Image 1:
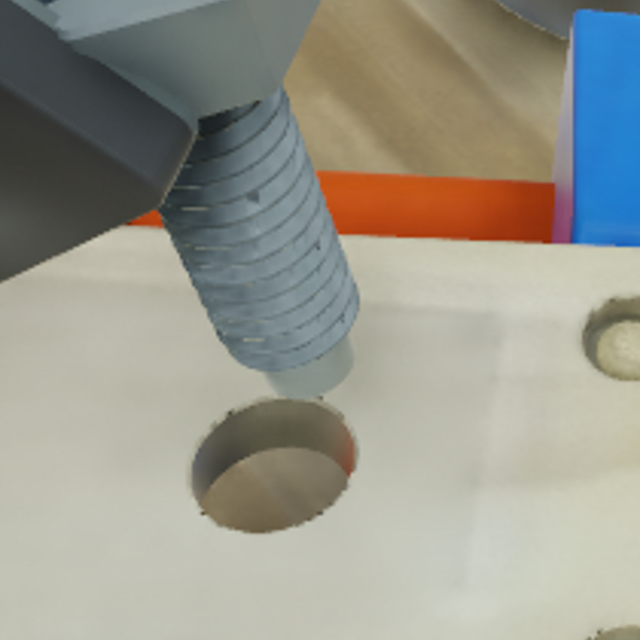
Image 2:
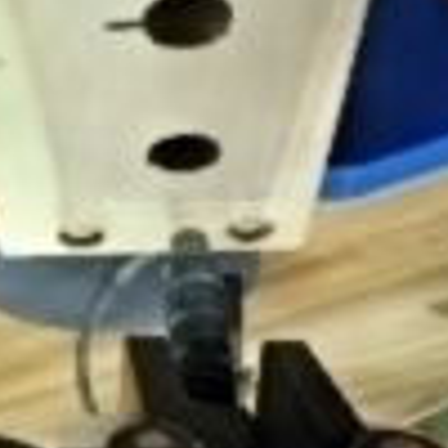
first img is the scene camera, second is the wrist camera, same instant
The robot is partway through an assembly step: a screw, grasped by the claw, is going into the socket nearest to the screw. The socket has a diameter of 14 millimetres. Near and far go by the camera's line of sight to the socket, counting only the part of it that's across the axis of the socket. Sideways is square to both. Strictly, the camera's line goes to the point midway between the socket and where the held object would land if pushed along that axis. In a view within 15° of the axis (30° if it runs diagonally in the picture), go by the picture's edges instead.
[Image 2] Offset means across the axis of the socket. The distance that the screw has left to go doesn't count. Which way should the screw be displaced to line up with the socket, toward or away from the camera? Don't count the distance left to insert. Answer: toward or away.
toward
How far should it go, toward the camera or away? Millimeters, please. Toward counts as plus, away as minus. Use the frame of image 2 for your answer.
+3.4 mm
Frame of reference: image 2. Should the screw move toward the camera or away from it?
toward
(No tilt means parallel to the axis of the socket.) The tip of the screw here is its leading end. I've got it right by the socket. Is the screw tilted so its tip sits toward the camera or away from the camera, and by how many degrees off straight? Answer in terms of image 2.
Tip away from the camera, 12°
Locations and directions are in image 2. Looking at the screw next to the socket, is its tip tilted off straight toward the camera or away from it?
Its tip is tilted off away from the camera.
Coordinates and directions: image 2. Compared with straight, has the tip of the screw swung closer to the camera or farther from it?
farther
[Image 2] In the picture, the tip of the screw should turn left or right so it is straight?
right
